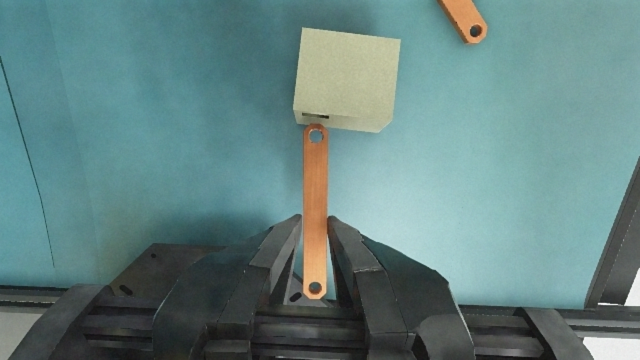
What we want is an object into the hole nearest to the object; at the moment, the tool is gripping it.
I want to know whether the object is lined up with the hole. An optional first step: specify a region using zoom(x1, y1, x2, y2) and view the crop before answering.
zoom(260, 90, 370, 200)
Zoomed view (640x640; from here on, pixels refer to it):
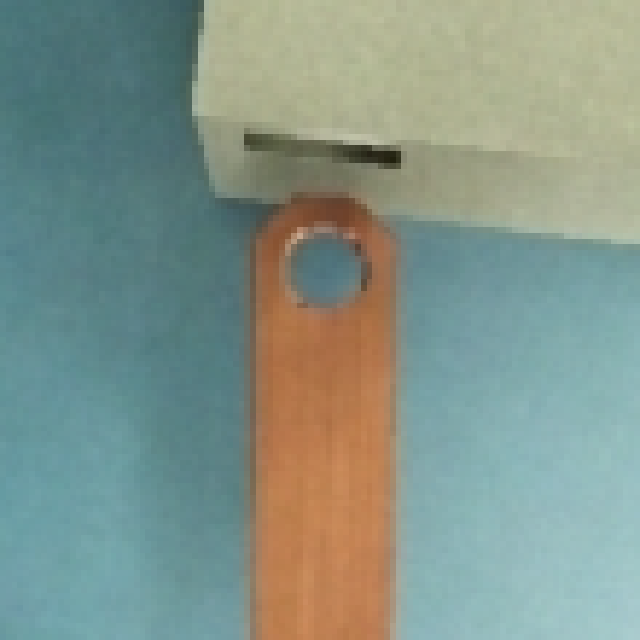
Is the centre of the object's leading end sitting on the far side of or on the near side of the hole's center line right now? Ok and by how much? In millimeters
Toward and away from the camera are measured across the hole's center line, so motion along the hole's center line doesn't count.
far side, 8.2 mm
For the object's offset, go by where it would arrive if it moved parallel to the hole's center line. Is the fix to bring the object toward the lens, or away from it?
Toward the lens, 8.2 mm.
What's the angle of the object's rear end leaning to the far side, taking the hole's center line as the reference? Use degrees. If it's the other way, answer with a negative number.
+8
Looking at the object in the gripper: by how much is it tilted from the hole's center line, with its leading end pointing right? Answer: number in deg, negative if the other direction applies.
-6
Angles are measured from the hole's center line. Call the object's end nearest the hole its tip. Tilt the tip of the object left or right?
Right
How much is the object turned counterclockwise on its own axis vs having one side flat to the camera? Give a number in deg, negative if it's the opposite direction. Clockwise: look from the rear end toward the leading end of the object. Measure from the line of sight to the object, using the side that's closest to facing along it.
-1
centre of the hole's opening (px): [323, 149]
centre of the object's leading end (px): [325, 197]
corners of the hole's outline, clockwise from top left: [243, 130], [404, 149], [400, 168], [246, 150]
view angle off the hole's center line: 75°
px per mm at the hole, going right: 10.8
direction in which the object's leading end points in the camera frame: [0.01, -0.99, -0.12]
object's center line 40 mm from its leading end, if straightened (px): [279, 605]
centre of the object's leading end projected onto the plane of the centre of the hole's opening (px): [327, 173]
